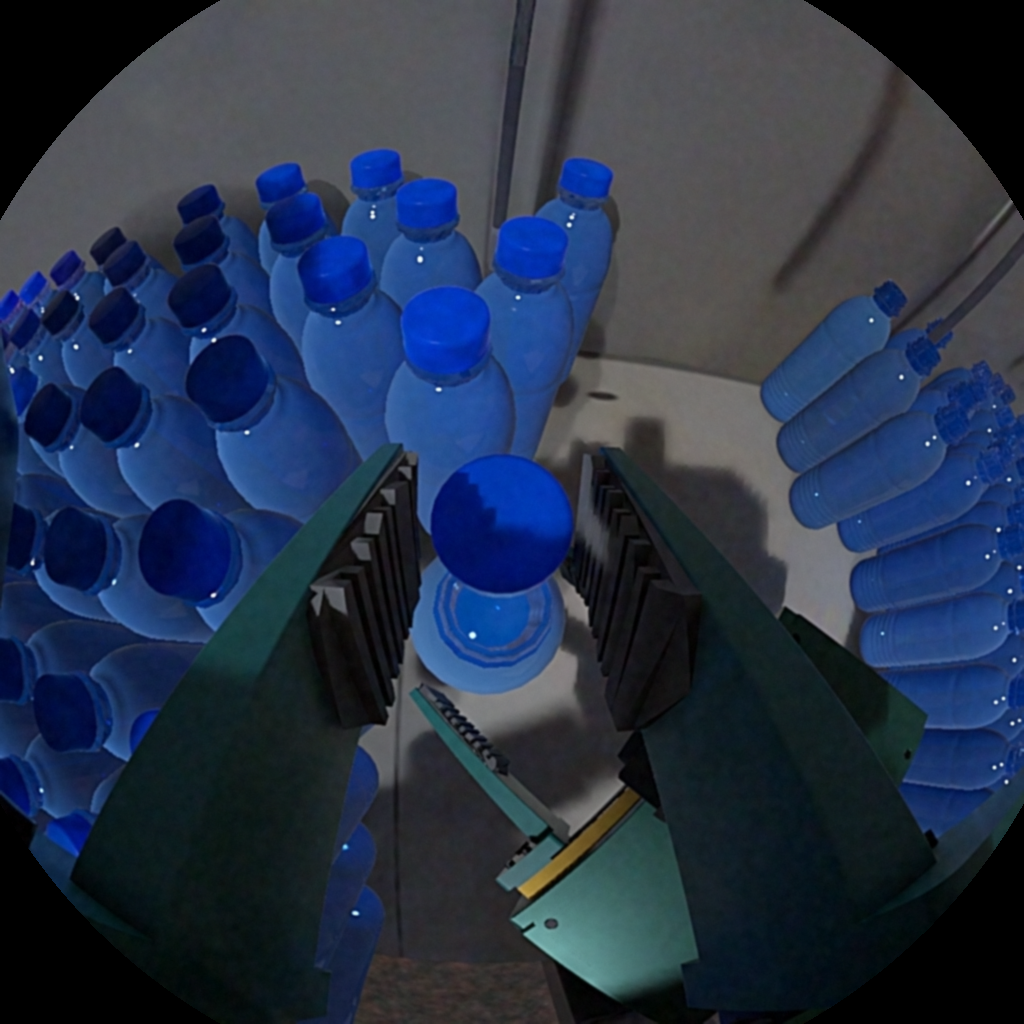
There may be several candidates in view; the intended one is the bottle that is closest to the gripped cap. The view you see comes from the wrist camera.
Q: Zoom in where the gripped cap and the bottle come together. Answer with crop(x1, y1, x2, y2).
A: crop(310, 310, 730, 730)
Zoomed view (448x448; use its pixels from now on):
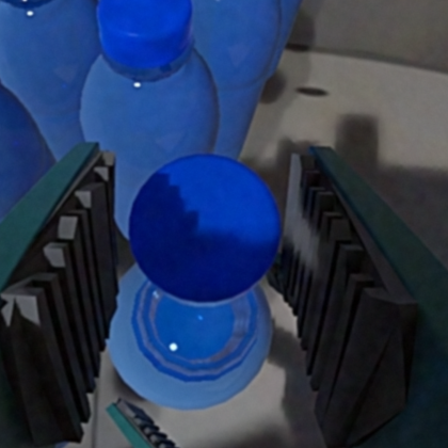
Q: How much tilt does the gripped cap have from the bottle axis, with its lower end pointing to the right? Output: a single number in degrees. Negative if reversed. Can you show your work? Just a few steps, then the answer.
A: Lower end at (204, 237)
10 mm back along its center line: (204, 227)
If it were straight, that would be at (208, 224)
The difference has a component of 3.8 px to the left
At about 5.33 px/mm, that's 3.8 / 5.33 = 0.7 mm
Its rear end leans asin(0.7 / 10) = 4° that way, so its lower end points to the right
So: 4
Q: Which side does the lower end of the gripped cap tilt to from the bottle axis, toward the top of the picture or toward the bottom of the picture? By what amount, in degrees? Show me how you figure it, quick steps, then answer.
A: Lower end at (204, 237)
10 mm back along its center line: (204, 227)
If it were straight, that would be at (208, 224)
The difference has a component of 3.8 px toward the bottom of the picture
At about 5.13 px/mm, that's 3.8 / 5.13 = 0.7 mm
Its rear end leans asin(0.7 / 10) = 4° that way, so its lower end points toward the top of the picture
So: up, 4 degrees
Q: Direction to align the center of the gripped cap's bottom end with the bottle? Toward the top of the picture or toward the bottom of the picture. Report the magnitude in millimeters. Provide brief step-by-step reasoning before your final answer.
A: Lower end at (204, 237), bottle at (200, 312)
Gap along the axis ≈ 2.2 mm
Pushed straight on, it lands at (203, 240)
Its miss has a component of 72.5 px toward the top of the picture
Scale that way ≈ 4.68 px/mm
Offset = 72.5 / 4.68 = 15.5 mm
So: down, 15.5 mm
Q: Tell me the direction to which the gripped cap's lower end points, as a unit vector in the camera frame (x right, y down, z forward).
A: [-0.03, 0.23, 0.97]
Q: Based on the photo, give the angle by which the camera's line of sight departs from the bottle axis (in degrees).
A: 6 degrees
